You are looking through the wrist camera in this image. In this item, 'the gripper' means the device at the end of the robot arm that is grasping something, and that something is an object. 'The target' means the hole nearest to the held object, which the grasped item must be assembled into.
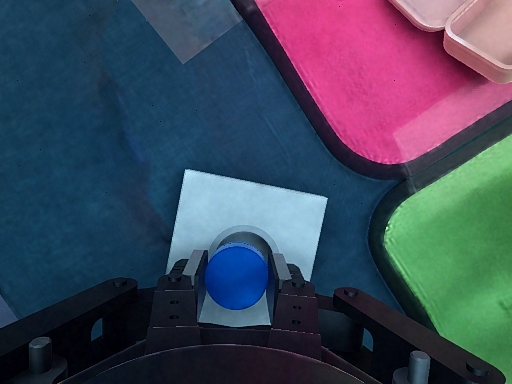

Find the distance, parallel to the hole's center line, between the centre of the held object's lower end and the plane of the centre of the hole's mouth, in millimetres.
Can't tell exactly from nearly end-on: probably 2 to 25 mm. A side view would help.
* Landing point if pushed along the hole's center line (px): (238, 261)
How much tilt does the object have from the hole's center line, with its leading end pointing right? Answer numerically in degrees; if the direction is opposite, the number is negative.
-1
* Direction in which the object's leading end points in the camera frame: [-0.04, 0.02, 1.00]
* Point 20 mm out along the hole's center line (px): (243, 271)
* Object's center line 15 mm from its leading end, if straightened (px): (236, 280)
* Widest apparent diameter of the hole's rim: 60 px
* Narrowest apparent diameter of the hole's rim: 59 px
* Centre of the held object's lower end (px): (237, 271)
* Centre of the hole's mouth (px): (243, 261)
